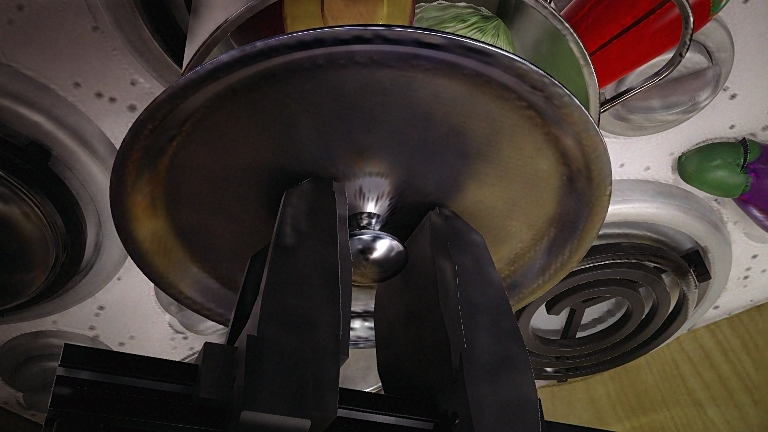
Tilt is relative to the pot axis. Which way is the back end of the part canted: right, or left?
It's canted left.

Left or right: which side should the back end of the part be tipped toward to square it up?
Right

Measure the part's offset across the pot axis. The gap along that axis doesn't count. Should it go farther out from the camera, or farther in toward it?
Farther out from the camera, 0.8 mm.

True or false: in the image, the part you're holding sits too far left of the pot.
True

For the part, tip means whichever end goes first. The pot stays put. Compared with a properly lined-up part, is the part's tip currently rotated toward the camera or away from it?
The tip is rotated 3° toward the camera.
